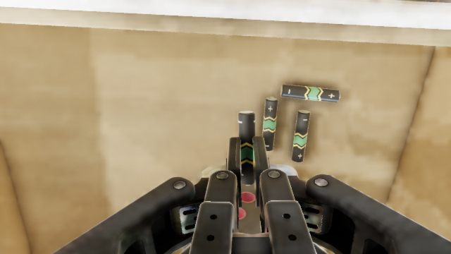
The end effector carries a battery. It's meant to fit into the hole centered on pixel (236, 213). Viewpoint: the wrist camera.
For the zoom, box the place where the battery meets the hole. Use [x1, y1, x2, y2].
[190, 120, 320, 250]
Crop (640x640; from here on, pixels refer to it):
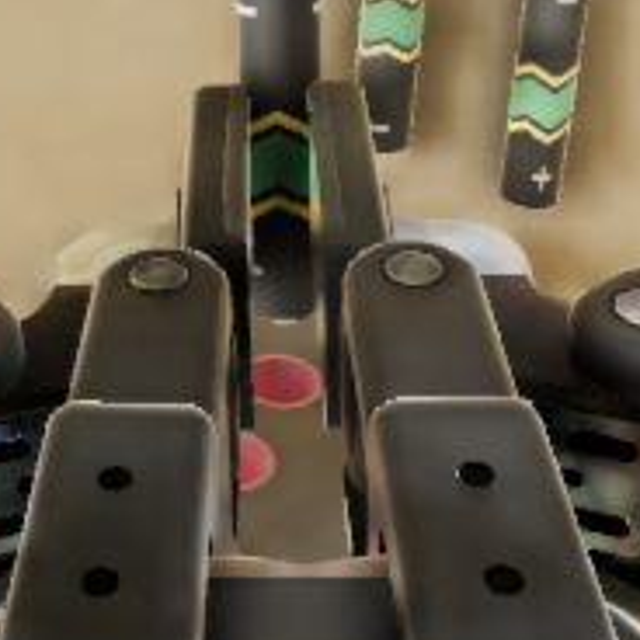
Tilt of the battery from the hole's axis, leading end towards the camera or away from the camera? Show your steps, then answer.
Leading end at [284, 318]
30 mm back along its center line: [279, 76]
If it were straight, that would be at [303, 91]
The difference has a component of 17.6 px away from the camera
At about 3.55 px/mm, that's 17.6 / 3.55 = 5.0 mm
Its back end leans asin(5.0 / 30) = 10° that way, so its leading end points towards the camera
Answer: towards
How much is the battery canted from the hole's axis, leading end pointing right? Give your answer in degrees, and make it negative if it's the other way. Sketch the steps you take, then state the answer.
Leading end at [284, 318]
30 mm back along its center line: [279, 76]
If it were straight, that would be at [303, 91]
The difference has a component of 25.1 px left
At about 8.79 px/mm, that's 25.1 / 8.79 = 2.9 mm
Its back end leans asin(2.9 / 30) = 6° that way, so its leading end points right
Answer: 6
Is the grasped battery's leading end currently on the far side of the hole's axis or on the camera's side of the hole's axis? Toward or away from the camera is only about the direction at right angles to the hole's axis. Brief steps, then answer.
Leading end at [284, 318], hole at [227, 459]
Gap along the axis ≈ 26.0 mm
Pushed straight in, it lands at [270, 491]
Its miss has a component of 27.9 px towards the camera
Scale that way ≈ 5.11 px/mm
Offset = 27.9 / 5.11 = 5.5 mm
Answer: camera's side
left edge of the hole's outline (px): [187, 455]
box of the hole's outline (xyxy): [187, 433, 268, 486]
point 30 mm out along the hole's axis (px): [241, 261]
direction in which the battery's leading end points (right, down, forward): [0.04, 0.98, 0.21]
